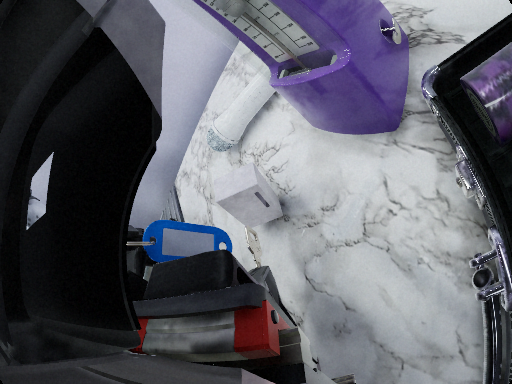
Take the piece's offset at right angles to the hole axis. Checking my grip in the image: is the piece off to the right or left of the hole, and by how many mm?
Left, 14 mm
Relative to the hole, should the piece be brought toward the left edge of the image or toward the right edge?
It should be brought toward the right edge.
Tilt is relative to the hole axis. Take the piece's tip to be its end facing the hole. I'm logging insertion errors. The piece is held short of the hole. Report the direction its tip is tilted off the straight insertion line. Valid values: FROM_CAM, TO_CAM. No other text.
TO_CAM
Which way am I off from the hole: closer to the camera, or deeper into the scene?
Closer to the camera.
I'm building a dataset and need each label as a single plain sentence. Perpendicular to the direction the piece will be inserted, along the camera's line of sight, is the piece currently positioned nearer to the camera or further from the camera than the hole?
It is positioned nearer to the camera.
